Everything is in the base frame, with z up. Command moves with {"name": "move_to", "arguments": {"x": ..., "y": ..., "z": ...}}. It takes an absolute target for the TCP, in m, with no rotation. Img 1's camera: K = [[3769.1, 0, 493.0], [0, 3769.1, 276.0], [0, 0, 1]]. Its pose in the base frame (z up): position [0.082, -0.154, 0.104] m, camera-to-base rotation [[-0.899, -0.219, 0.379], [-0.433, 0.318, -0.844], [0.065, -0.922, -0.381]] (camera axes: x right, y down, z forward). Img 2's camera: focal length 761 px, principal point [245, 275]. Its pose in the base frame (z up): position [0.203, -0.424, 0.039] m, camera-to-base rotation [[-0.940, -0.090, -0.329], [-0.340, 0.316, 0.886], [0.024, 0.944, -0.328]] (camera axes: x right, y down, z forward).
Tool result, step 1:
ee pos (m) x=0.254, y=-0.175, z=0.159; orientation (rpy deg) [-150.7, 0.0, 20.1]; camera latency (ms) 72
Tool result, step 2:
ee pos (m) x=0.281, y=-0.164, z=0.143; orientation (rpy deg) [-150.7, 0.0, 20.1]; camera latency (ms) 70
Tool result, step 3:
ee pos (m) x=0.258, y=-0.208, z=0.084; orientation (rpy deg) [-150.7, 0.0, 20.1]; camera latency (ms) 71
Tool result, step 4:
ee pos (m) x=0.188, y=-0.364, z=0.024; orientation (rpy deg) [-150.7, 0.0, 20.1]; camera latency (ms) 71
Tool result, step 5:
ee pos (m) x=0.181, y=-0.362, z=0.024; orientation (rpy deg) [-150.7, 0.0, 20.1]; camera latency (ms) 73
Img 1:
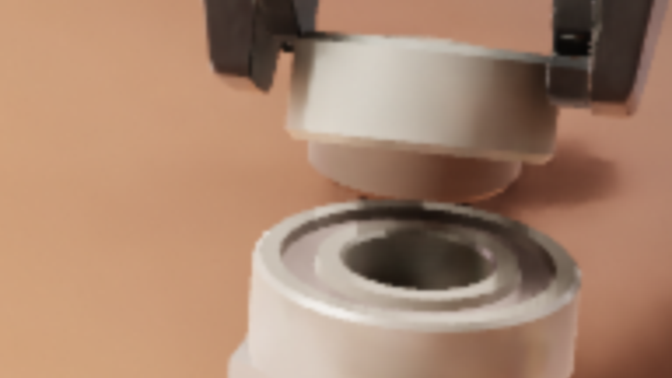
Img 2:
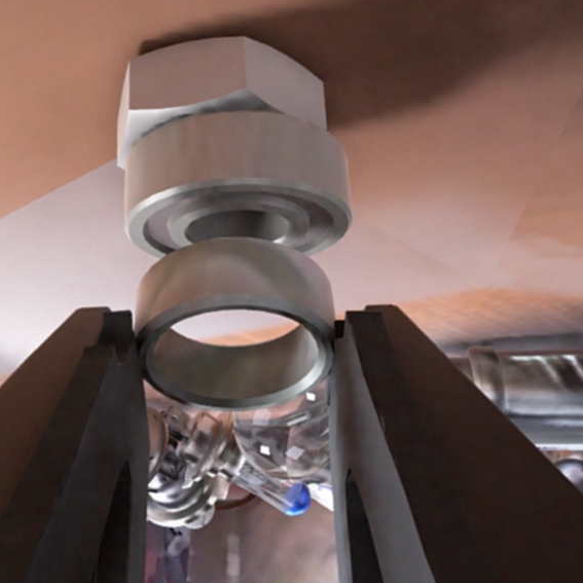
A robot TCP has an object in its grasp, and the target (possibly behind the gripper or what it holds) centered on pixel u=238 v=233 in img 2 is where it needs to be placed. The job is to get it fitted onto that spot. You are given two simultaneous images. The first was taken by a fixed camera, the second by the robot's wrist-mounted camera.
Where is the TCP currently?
x=0.181, y=-0.362, z=0.024
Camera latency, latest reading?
73 ms
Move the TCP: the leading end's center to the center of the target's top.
{"name": "move_to", "arguments": {"x": 0.180, "y": -0.361, "z": 0.017}}
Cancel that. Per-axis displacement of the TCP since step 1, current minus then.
x=-0.073, y=-0.187, z=-0.135
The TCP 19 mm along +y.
{"name": "move_to", "arguments": {"x": 0.181, "y": -0.343, "z": 0.024}}
